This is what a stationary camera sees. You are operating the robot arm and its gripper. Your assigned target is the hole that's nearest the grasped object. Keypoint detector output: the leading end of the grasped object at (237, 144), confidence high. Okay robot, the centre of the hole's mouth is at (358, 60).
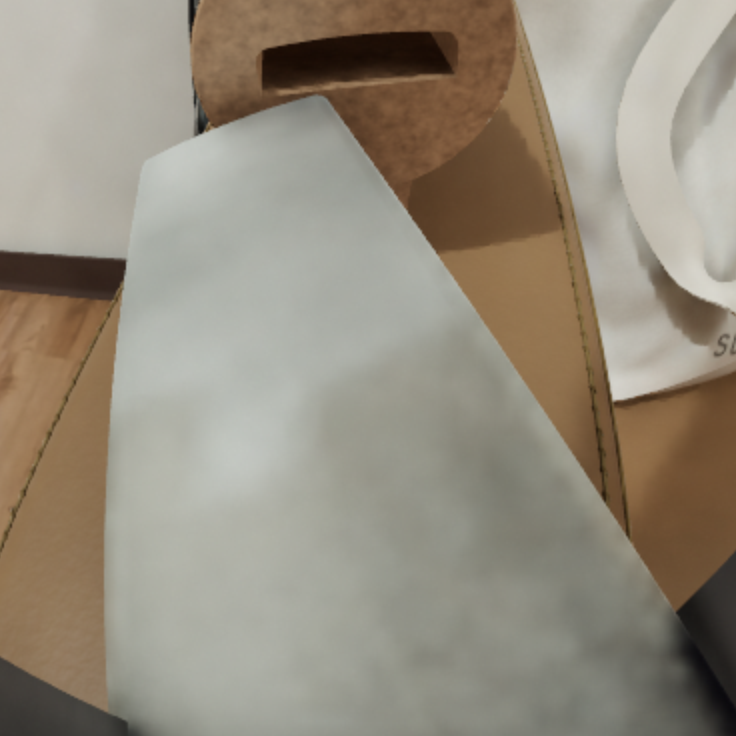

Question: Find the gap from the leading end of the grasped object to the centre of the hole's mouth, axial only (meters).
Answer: 0.0059 m

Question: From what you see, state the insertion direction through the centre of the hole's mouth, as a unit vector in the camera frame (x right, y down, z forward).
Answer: [-0.14, -0.66, 0.74]

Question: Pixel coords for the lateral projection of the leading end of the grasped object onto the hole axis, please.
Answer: (364, 78)

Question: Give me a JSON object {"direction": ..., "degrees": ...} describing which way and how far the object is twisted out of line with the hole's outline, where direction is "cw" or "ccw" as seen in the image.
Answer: {"direction": "ccw", "degrees": 10}

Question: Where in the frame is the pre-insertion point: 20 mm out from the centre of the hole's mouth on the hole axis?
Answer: (379, 131)

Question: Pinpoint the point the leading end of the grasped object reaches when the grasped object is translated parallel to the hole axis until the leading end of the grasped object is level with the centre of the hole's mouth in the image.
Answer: (239, 124)

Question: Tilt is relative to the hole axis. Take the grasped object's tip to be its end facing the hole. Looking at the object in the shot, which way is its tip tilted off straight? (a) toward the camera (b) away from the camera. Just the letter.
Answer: b

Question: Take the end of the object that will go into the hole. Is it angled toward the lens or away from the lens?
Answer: Away from the lens

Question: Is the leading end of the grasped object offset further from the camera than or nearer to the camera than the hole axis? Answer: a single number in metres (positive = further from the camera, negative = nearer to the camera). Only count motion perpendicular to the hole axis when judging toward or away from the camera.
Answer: 0.0087

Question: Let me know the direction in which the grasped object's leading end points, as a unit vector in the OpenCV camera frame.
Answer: [-0.27, -0.49, 0.83]

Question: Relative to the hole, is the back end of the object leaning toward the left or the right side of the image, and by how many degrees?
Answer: Toward the right side, 8 degrees

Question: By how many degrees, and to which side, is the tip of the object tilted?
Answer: 8° to the left
